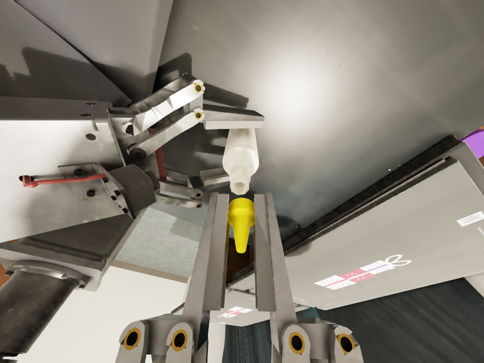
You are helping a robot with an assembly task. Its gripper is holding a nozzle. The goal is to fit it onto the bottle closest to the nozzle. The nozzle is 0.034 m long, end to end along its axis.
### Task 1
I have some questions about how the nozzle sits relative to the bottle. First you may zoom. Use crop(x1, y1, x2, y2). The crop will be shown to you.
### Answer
crop(200, 170, 310, 280)
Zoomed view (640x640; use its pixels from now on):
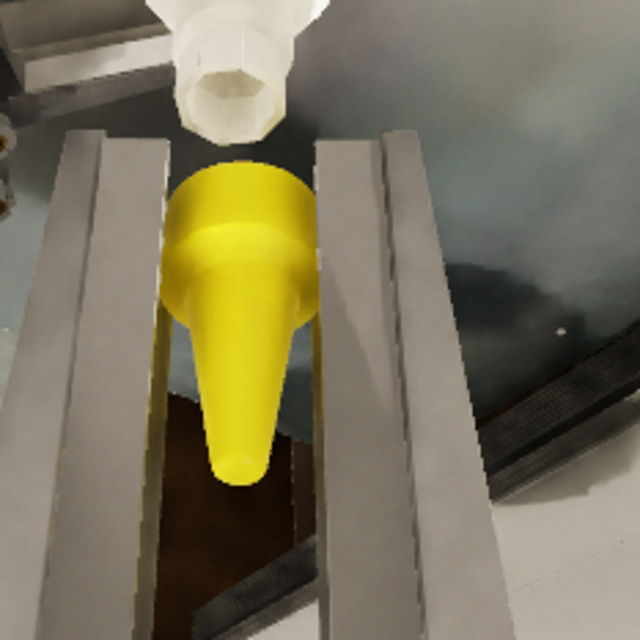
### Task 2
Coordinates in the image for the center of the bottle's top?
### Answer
[230, 104]
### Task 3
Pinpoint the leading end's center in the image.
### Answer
[243, 219]
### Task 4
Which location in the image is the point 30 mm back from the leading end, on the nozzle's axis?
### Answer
[239, 435]
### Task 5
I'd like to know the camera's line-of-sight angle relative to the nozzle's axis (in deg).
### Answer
44°
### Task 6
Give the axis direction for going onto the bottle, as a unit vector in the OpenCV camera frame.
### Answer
[0.01, -0.62, 0.78]
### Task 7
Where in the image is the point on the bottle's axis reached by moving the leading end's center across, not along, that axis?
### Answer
[226, 191]
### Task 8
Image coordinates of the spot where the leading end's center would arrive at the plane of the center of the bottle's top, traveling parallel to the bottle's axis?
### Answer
[245, 131]
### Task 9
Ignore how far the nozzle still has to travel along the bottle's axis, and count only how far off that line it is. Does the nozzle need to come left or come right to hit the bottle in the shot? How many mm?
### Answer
Left, 2.2 mm
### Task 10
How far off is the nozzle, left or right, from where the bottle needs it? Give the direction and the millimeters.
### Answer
2.2 mm right
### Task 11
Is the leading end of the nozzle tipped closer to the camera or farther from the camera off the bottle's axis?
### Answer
Farther
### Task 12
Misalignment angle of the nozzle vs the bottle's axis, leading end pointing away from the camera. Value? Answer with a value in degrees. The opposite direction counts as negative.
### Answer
4
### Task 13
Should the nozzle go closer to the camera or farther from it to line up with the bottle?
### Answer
Closer
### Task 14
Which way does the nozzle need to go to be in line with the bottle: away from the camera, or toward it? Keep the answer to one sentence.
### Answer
It needs to go toward the camera.
